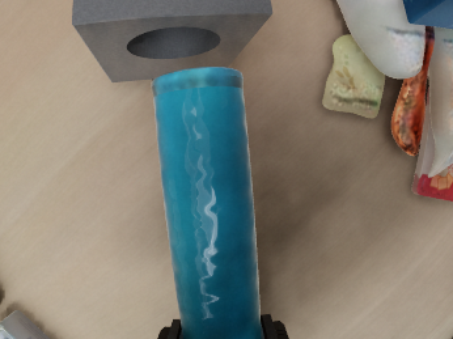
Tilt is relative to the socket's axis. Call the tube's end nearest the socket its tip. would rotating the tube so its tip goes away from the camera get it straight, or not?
yes

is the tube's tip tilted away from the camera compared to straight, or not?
no

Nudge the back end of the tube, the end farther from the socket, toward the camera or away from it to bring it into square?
Toward the camera

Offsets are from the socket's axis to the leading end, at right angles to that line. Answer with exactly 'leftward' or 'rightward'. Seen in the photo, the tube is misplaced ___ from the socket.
rightward

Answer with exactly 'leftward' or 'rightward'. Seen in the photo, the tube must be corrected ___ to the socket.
leftward

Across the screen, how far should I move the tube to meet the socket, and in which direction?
10.3 mm to the left
